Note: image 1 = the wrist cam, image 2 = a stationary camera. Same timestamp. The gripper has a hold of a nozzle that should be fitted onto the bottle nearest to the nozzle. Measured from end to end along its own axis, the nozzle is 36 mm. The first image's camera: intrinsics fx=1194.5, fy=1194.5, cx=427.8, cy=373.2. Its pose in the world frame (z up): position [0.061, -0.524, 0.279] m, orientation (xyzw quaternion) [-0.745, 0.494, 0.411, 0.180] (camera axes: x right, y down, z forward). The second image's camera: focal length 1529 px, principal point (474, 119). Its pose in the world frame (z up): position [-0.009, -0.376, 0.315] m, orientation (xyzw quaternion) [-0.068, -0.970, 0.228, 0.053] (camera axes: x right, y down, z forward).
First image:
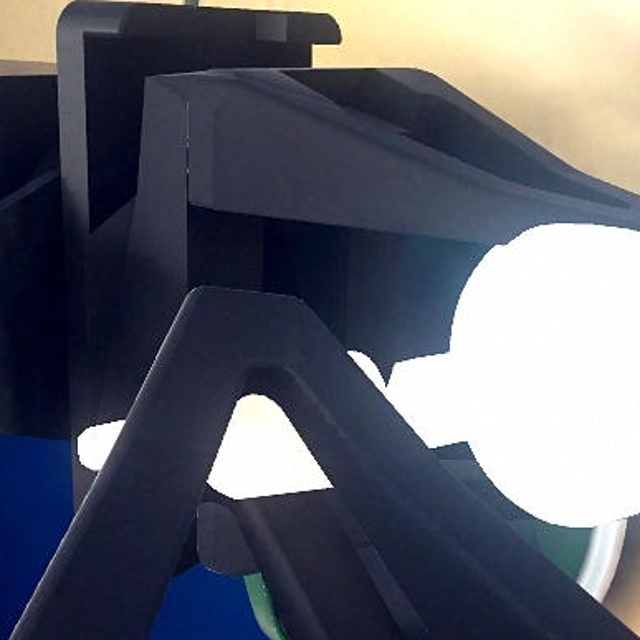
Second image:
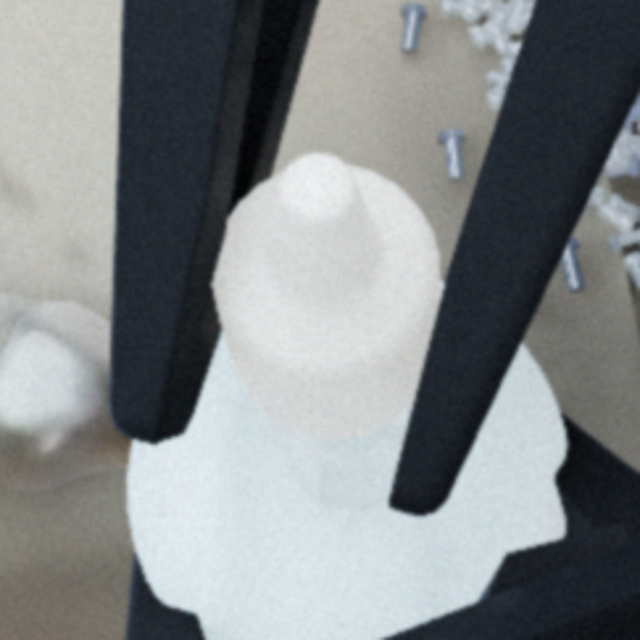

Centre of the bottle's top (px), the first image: (413, 405)
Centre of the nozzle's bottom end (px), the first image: (358, 417)
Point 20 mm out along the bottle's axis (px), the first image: (287, 429)
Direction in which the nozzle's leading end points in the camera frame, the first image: [0.84, -0.09, 0.53]
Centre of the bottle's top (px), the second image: (351, 395)
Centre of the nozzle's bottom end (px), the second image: (333, 334)
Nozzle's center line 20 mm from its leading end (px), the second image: (331, 269)
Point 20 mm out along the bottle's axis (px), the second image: (351, 319)
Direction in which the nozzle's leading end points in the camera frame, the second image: [-0.08, 0.36, 0.93]
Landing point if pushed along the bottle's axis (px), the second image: (335, 374)
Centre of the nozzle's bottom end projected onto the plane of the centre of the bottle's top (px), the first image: (424, 404)

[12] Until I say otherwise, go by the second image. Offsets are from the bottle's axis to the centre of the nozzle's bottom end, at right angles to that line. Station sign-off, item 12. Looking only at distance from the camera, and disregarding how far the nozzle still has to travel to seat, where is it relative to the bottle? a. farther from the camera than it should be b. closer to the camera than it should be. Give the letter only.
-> a

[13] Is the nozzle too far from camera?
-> Yes

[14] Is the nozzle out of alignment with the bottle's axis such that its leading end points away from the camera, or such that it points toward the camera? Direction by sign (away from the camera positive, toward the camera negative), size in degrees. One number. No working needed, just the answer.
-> +6

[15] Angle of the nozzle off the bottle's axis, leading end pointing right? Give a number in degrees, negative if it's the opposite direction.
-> 0
